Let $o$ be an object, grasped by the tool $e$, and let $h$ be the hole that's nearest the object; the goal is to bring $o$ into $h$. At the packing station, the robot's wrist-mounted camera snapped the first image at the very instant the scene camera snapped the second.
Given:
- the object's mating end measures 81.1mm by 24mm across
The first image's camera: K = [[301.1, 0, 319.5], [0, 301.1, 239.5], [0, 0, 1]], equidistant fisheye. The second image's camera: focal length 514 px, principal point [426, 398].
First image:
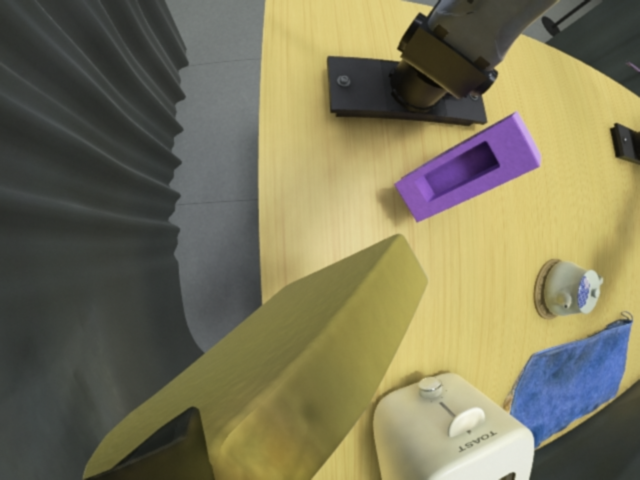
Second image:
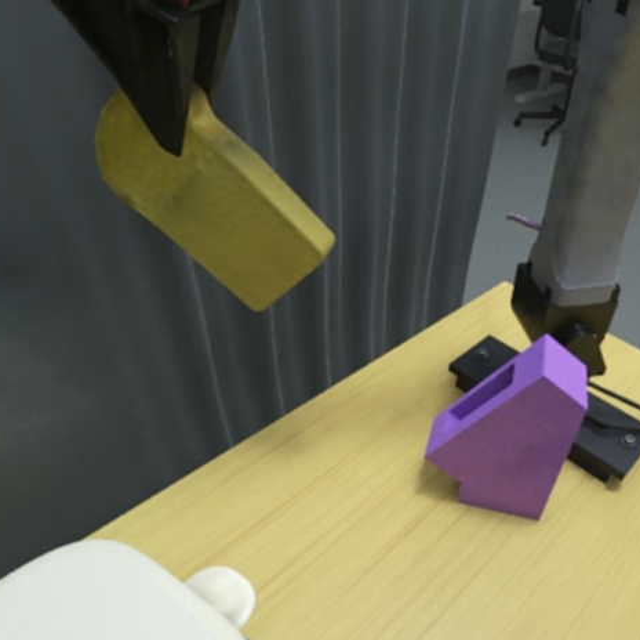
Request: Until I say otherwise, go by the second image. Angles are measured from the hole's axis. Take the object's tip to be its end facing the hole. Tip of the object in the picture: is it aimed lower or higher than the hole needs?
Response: lower
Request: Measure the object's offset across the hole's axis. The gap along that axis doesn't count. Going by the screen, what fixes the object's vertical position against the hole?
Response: Bring it higher
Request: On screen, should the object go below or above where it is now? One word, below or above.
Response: above
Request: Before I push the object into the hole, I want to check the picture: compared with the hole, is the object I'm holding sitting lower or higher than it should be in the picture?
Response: lower
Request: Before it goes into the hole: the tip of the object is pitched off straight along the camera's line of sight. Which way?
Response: Away from the lens
